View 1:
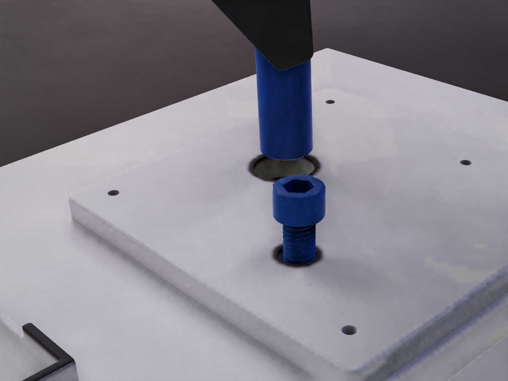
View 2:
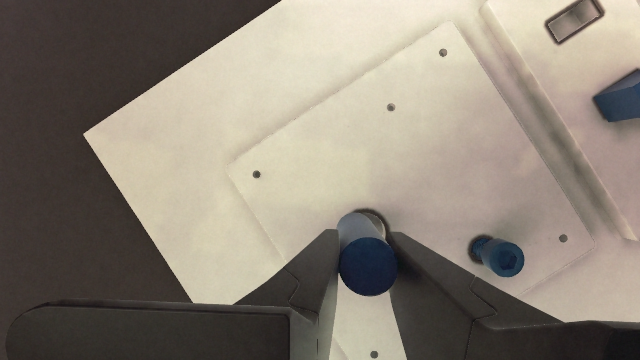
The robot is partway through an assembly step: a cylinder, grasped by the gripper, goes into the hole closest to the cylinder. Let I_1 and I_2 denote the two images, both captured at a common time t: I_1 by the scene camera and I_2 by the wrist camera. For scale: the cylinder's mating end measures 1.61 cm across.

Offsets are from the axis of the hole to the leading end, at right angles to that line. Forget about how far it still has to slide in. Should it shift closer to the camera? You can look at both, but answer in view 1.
Yes
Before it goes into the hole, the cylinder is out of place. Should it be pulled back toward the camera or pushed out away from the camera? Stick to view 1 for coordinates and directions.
Pulled back
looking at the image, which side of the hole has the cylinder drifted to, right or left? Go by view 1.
right
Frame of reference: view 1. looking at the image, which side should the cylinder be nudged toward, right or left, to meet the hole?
left
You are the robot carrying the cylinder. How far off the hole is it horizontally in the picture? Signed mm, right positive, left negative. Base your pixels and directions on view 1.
+0.9 mm
